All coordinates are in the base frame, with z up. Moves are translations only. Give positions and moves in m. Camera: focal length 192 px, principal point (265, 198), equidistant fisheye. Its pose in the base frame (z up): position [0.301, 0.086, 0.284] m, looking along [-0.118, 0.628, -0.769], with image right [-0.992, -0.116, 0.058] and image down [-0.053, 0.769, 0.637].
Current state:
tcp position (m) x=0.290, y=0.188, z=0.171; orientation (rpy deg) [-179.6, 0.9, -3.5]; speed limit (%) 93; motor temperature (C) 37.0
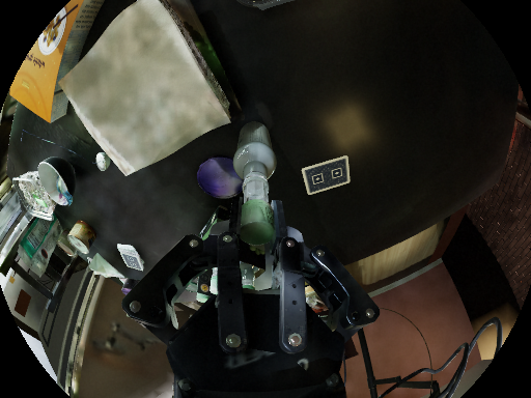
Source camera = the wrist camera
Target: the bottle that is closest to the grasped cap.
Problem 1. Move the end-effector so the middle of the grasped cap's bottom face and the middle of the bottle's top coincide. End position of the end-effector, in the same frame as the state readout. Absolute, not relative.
x=0.290, y=0.192, z=0.156
